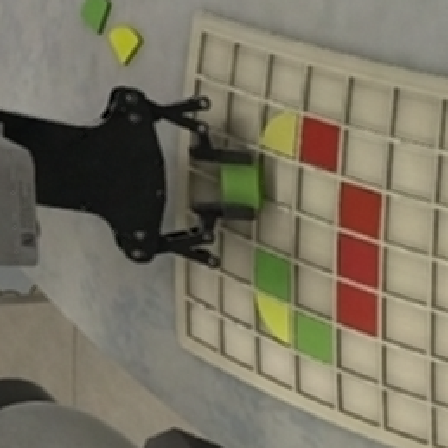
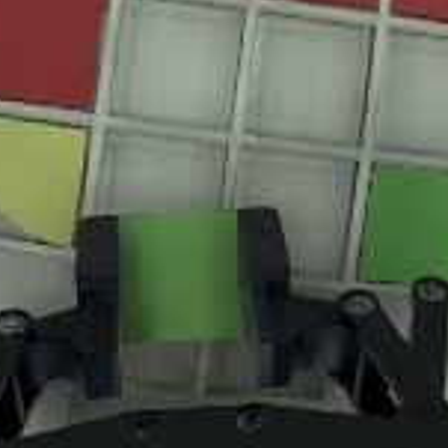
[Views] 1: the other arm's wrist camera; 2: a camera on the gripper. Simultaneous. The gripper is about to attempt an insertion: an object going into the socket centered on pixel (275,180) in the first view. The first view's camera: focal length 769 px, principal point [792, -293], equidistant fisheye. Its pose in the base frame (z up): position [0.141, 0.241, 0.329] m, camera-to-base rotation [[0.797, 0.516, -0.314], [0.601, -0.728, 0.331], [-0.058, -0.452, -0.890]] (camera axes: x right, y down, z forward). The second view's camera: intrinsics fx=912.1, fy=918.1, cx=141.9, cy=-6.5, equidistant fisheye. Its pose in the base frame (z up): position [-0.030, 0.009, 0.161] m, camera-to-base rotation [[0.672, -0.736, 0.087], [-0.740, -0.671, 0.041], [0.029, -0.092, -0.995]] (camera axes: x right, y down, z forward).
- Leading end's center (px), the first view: [243, 183]
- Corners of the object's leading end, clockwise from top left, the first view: [224, 158], [260, 163], [263, 208], [227, 202]
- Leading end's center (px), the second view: [179, 275]
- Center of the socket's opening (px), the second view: [159, 199]
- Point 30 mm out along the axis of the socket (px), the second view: [167, 220]
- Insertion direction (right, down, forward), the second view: [-0.03, 0.09, 1.00]
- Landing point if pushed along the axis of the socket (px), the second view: [175, 263]
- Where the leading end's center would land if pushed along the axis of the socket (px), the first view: [257, 182]
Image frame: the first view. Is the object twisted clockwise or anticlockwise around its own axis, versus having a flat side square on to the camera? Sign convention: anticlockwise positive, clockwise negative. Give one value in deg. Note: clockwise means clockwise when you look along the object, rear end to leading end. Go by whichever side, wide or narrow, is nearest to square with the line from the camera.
-9
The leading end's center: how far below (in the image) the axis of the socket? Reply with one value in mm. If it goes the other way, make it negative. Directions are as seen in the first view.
0
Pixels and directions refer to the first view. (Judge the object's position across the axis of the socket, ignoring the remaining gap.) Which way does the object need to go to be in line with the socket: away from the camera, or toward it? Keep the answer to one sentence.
It needs to go toward the camera.
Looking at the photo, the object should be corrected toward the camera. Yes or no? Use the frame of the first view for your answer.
Yes
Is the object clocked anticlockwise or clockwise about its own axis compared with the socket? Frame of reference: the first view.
Anticlockwise
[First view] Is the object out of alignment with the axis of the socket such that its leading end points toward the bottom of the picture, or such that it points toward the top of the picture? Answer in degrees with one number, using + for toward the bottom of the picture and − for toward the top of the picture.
+1
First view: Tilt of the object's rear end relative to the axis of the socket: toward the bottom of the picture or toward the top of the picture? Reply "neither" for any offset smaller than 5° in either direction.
neither
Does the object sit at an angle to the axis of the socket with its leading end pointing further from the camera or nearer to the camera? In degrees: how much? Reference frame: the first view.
6° further
